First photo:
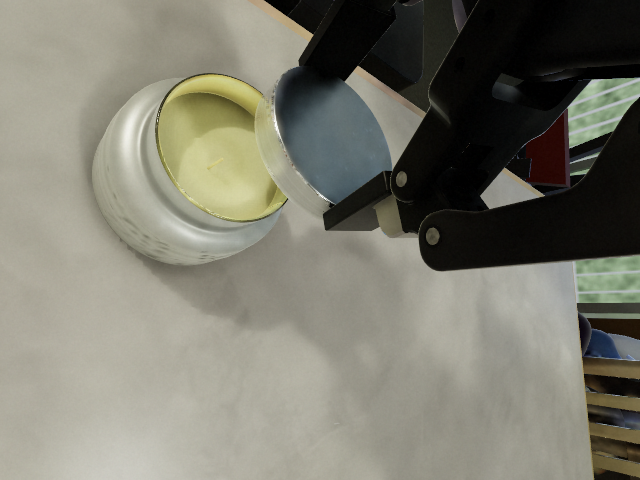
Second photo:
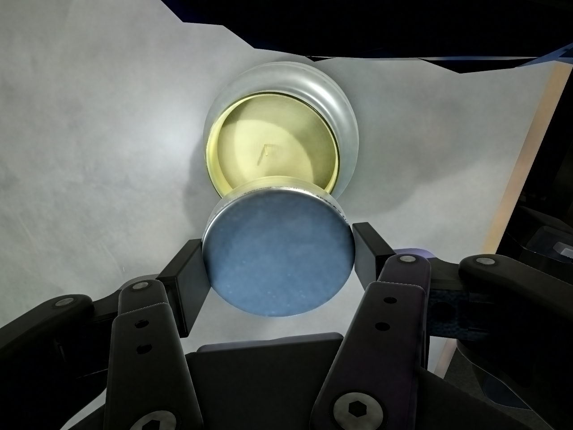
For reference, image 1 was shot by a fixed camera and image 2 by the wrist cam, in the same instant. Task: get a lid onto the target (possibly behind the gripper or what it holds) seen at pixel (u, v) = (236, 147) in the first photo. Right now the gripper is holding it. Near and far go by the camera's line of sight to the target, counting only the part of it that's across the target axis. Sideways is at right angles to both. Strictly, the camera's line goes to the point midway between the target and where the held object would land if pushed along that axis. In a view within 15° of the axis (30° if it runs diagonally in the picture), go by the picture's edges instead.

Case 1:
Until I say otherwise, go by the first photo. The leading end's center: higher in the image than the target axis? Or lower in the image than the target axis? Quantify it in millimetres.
18.8 mm lower
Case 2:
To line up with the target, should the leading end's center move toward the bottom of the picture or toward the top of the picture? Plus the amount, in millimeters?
18.8 mm up
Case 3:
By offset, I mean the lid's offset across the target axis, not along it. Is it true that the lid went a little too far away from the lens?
Yes
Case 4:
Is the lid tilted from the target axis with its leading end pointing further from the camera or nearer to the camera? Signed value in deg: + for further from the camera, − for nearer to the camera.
-7
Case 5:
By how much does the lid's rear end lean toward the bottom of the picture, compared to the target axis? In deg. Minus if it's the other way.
-6
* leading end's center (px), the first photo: (320, 152)
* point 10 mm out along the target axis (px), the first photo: (248, 138)
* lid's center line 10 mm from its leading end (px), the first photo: (336, 140)
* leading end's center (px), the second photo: (278, 243)
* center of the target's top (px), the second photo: (271, 164)
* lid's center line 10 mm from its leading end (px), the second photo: (278, 256)
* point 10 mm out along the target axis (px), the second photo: (267, 171)
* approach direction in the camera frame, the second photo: [0.12, -0.42, 0.90]
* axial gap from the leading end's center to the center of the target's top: 11.0 mm
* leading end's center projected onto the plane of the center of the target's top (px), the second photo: (281, 232)
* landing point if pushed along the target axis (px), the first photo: (305, 160)
